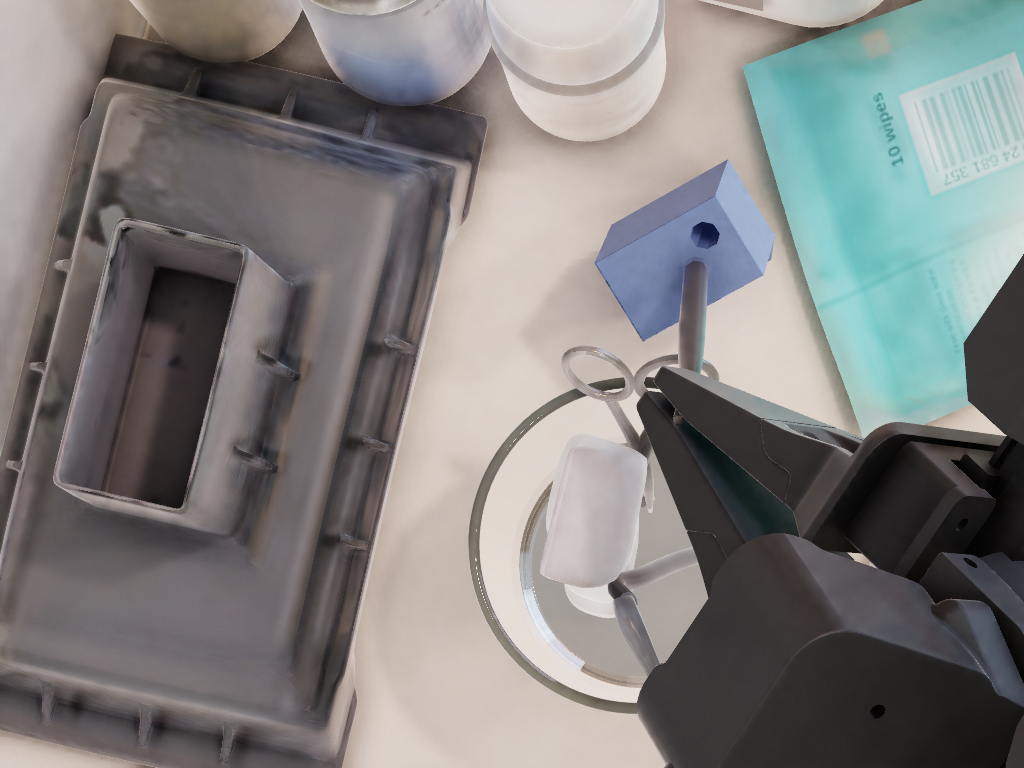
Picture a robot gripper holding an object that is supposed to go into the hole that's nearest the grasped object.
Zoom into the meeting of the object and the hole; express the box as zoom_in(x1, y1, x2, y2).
zoom_in(640, 200, 770, 330)
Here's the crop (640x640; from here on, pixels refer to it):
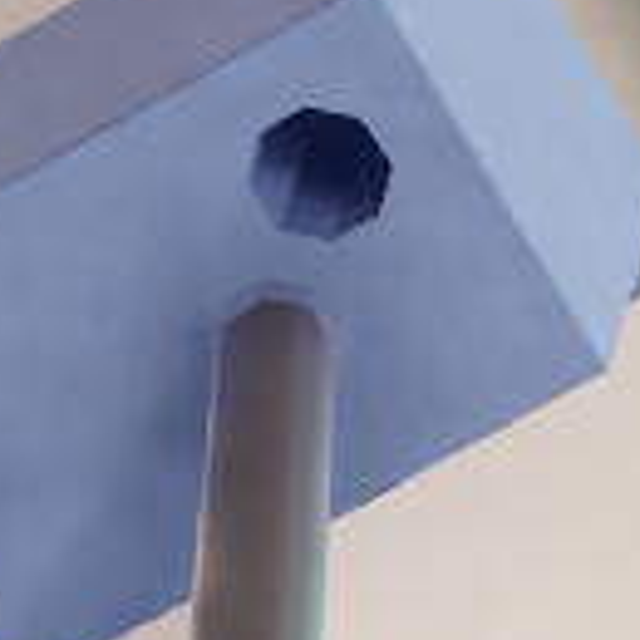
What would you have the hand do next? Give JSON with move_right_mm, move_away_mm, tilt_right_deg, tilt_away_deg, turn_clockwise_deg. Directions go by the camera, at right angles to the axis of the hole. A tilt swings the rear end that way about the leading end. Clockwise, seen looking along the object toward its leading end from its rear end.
{"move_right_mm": -0.4, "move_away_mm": -6.9, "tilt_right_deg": -4, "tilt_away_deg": -1, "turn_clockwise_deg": 0}
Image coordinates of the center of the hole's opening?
(320, 173)
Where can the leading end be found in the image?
(274, 329)
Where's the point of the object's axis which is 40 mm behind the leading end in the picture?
(250, 592)
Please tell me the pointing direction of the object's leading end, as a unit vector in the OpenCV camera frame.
[0.08, -0.33, 0.94]
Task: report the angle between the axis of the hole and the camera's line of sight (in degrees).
16°
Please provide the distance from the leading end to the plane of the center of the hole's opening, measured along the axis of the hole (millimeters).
4.2 mm
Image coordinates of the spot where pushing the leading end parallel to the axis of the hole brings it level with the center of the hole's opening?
(283, 305)
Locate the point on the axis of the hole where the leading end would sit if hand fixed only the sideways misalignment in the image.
(312, 196)
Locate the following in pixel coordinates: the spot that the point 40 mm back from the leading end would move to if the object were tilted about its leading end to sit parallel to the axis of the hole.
(193, 563)
